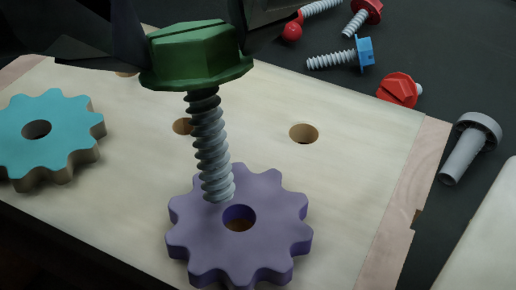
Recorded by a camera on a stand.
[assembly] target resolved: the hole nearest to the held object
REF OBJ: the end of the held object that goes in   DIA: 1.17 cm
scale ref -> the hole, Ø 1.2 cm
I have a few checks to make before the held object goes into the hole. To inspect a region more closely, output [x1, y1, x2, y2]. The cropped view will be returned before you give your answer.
[130, 70, 320, 260]
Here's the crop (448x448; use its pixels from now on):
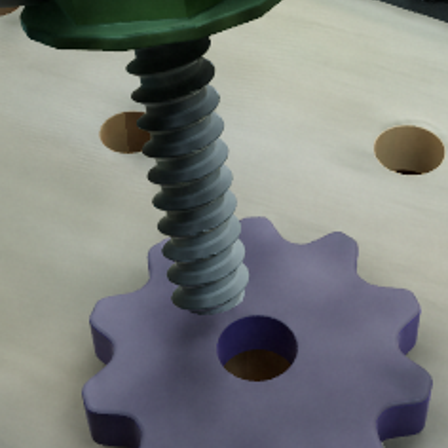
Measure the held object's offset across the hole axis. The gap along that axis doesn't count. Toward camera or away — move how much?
3 mm toward the camera.
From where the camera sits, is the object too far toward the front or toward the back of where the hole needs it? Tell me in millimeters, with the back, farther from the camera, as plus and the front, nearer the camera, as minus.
+3 mm
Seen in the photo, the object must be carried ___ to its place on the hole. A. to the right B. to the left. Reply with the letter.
A
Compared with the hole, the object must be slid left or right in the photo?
Right
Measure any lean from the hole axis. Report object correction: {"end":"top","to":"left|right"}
{"end":"top","to":"right"}
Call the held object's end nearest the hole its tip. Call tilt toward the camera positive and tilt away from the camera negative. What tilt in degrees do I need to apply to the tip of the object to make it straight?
-20°
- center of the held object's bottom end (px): [209, 299]
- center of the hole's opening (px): [257, 347]
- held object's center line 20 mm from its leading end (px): [187, 178]
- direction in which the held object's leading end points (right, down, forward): [0.12, 0.89, 0.44]
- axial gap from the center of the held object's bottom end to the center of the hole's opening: 8 mm
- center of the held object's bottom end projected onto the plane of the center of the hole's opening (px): [211, 331]
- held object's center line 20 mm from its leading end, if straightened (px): [203, 207]
